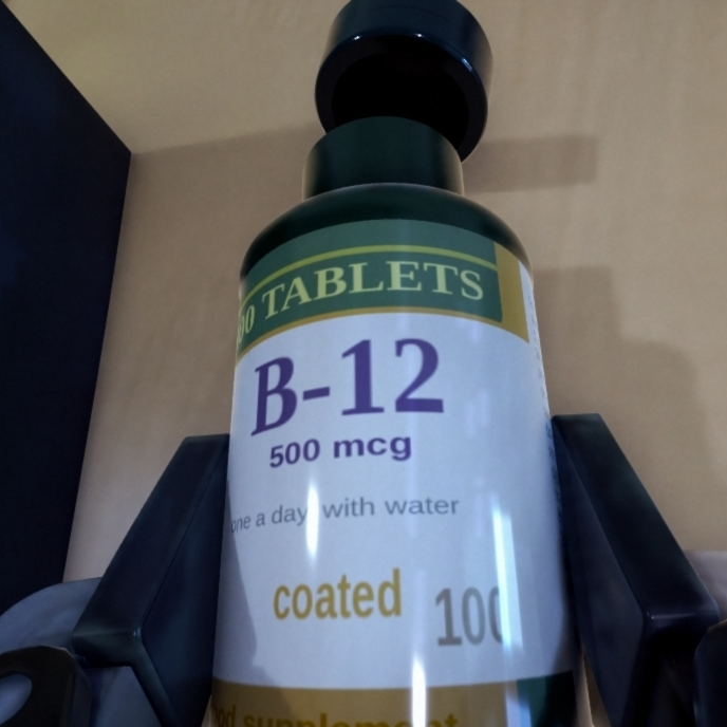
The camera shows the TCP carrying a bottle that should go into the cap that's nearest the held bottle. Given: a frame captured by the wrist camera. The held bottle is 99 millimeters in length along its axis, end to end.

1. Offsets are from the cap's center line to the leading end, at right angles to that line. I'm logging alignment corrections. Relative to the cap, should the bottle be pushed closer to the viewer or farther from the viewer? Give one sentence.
It should be pushed farther from the viewer.
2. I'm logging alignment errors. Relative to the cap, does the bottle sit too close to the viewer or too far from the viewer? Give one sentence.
It sits too close to the viewer.
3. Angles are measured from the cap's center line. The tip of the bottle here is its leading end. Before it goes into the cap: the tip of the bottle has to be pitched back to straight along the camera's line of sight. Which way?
Toward the lens
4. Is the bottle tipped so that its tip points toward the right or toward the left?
Its tip points toward the left.
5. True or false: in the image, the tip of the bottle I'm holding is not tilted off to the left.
False
